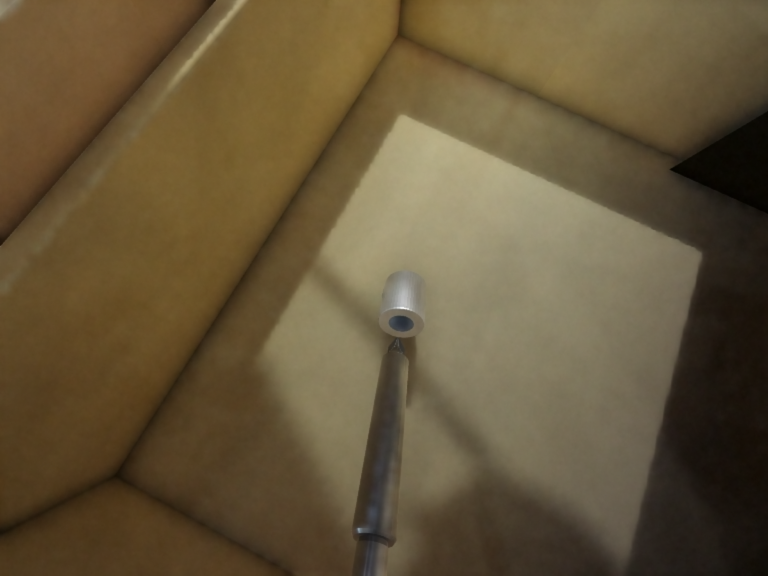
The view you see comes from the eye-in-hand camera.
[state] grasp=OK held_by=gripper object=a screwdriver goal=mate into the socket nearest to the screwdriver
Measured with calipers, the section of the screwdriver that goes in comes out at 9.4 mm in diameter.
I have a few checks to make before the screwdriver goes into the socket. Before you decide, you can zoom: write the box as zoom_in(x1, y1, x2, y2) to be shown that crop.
zoom_in(330, 260, 500, 430)
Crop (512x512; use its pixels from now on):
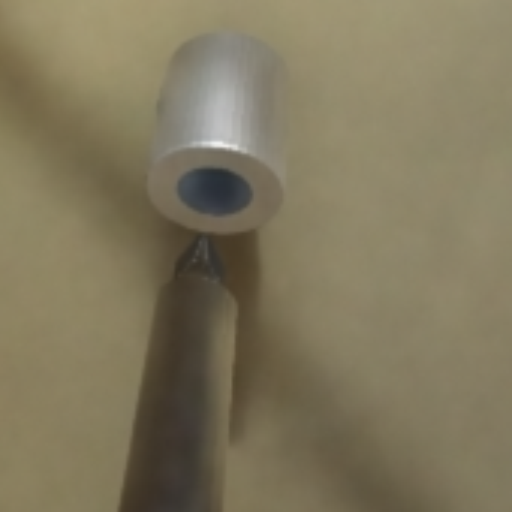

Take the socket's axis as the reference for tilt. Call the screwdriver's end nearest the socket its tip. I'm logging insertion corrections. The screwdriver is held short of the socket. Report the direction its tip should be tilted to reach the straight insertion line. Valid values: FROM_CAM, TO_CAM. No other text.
TO_CAM

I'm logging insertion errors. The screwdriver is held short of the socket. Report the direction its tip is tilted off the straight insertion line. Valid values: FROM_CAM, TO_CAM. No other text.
FROM_CAM
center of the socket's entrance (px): [214, 192]
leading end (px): [204, 235]
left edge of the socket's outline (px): [176, 187]
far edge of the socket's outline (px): [211, 215]
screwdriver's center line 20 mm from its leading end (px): [188, 366]
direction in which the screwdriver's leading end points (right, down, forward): [0.13, -0.55, 0.83]
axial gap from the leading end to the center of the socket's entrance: 8.3 mm
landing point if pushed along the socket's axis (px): [210, 184]
